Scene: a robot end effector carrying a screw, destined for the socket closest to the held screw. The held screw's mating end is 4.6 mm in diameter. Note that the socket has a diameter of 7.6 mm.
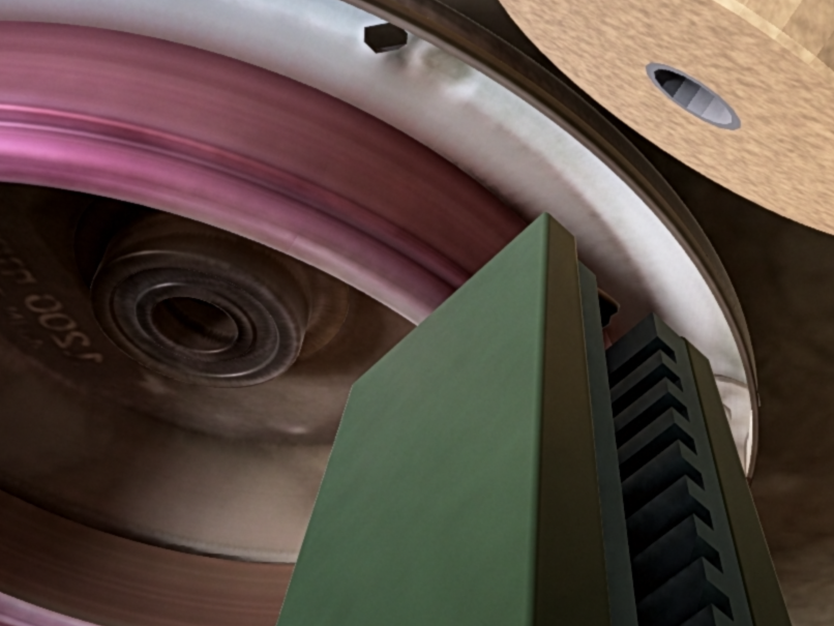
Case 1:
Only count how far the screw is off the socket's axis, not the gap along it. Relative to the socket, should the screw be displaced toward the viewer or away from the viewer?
Toward the viewer
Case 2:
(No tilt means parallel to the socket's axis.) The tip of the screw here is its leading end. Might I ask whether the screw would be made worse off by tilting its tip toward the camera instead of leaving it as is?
Yes
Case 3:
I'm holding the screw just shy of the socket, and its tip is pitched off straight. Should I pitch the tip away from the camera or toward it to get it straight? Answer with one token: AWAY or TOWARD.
AWAY
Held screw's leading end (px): (599, 290)
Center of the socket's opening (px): (692, 96)
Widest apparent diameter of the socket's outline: 91 px
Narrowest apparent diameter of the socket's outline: 26 px
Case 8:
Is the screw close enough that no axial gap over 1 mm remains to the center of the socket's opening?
No
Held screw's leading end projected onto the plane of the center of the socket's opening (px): (715, 121)
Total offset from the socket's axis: 3.7 mm
